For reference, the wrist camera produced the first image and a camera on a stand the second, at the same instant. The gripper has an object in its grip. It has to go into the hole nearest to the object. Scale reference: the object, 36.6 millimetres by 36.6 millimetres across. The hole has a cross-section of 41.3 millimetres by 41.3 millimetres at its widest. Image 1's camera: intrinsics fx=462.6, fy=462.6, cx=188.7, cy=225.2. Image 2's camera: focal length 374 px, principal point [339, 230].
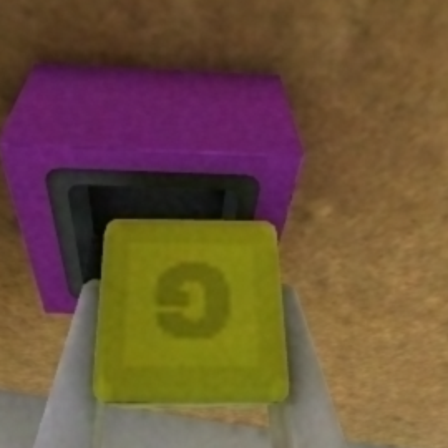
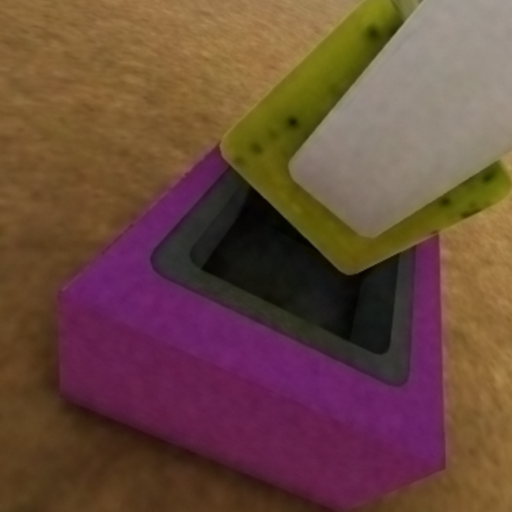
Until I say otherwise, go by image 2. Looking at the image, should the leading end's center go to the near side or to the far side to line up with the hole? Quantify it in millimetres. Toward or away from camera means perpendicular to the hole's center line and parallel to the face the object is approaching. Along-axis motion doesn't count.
8.3 mm to the near side

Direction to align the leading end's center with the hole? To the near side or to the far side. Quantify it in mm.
8.3 mm to the near side

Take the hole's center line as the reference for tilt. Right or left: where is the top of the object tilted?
right

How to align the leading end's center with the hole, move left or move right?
right

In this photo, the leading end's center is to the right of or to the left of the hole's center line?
left

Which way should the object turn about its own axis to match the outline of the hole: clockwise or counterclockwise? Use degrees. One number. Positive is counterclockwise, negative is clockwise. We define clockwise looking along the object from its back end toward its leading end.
-1
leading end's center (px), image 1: [188, 246]
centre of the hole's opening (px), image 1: [153, 245]
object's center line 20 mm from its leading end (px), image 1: [188, 328]
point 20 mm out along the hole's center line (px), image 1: [150, 307]
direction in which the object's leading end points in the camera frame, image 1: [0.00, -0.92, 0.39]
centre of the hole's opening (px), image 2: [317, 240]
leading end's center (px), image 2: [306, 176]
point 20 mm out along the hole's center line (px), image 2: [360, 173]
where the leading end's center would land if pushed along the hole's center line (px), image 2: [294, 200]
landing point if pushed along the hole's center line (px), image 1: [188, 224]
